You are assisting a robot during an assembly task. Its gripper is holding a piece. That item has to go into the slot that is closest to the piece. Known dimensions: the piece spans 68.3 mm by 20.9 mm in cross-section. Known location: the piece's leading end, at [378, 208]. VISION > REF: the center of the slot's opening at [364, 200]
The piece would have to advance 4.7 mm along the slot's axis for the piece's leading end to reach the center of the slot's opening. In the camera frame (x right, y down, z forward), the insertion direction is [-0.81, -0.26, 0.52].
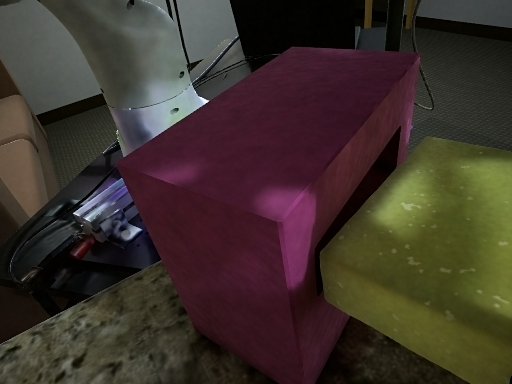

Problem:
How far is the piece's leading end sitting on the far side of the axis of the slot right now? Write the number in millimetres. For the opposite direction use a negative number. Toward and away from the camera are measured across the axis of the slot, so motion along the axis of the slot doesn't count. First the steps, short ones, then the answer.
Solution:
Leading end at [378, 208], slot at [364, 200]
Gap along the axis ≈ 4.7 mm
Pushed straight in, it lands at [364, 204]
Its miss has a component of 1.0 px away from the camera
Scale that way ≈ 0.8 px/mm
Offset = 1.0 / 0.8 = 1.2 mm
Answer: 1.2
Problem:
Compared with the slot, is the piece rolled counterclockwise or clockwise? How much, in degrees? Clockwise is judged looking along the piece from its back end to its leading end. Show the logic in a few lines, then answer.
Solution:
Across its leading end, its midline runs from [377, 231] to [378, 183]
Matched to the slot, that would run from [378, 231] to [378, 183]
So it's rolled about 0°
Answer: 0°
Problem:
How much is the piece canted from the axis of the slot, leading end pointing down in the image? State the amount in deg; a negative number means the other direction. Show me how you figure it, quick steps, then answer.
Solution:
Leading end at [378, 208]
30 mm back along its center line: [482, 243]
If it were straight, that would be at [484, 239]
The difference has a component of 5.1 px down in the image
At about 3.63 px/mm, that's 5.1 / 3.63 = 1.4 mm
Its back end leans asin(1.4 / 30) = 3° that way, so its leading end points up in the image
Answer: -3
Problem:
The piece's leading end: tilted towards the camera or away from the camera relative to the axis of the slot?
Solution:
Away
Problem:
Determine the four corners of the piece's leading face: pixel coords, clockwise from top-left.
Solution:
[424, 133], [419, 180], [321, 300], [315, 251]
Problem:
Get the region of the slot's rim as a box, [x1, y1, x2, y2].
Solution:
[313, 123, 401, 299]
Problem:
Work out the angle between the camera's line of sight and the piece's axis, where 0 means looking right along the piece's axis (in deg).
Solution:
70°
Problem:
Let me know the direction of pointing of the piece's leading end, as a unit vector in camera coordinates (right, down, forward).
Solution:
[-0.72, -0.29, 0.63]
